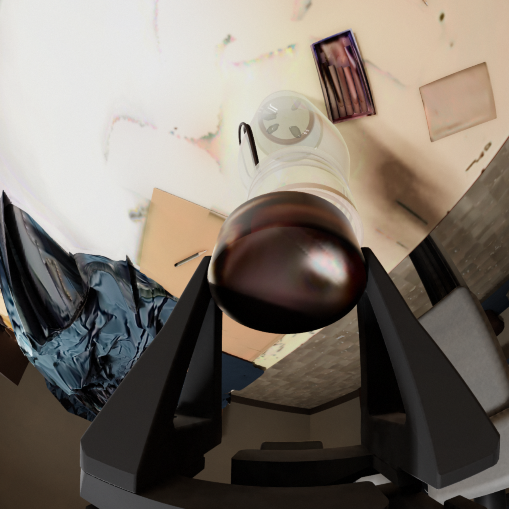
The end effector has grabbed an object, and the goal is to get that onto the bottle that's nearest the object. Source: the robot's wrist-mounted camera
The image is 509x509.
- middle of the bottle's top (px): [304, 244]
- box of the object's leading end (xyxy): [217, 189, 354, 297]
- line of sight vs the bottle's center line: 39 deg
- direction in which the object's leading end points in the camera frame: [0.07, -0.65, 0.75]
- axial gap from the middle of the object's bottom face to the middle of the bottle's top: 0 mm
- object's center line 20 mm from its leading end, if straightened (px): [287, 292]
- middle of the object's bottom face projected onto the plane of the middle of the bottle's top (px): [286, 252]
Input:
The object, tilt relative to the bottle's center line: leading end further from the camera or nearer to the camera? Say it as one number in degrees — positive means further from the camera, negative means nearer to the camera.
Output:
0
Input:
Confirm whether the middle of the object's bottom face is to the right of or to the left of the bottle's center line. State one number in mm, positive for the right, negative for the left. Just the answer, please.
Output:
-7
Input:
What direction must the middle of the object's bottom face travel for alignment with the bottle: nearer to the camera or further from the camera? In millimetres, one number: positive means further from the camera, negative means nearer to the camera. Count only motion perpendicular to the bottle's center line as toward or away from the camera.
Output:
-3
